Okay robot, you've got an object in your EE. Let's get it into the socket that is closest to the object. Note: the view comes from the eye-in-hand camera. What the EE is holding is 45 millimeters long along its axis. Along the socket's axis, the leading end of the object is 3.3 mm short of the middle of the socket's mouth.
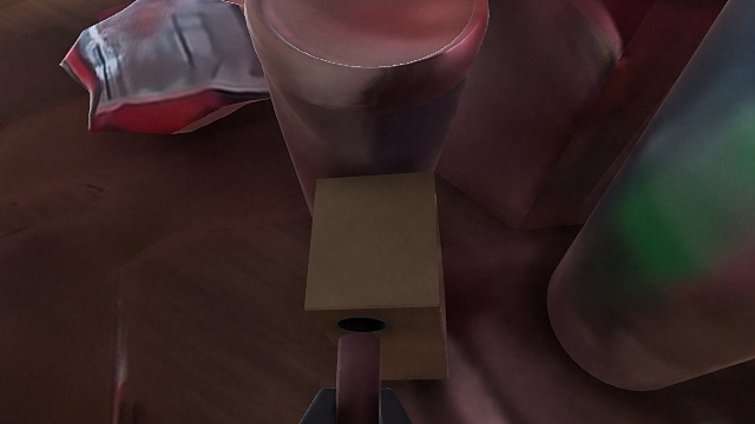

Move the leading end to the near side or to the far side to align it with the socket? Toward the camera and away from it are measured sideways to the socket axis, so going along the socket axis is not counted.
Near side
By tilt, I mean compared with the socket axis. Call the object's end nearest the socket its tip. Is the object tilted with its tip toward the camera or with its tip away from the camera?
It's tilted 5.9° with its tip away from the camera.
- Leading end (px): (359, 340)
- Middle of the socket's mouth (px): (361, 325)
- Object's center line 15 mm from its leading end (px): (357, 406)
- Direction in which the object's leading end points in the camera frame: [0.01, -0.81, 0.58]
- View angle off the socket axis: 73.2 deg
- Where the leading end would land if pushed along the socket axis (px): (360, 327)
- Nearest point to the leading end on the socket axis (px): (361, 339)
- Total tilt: 6.0 deg
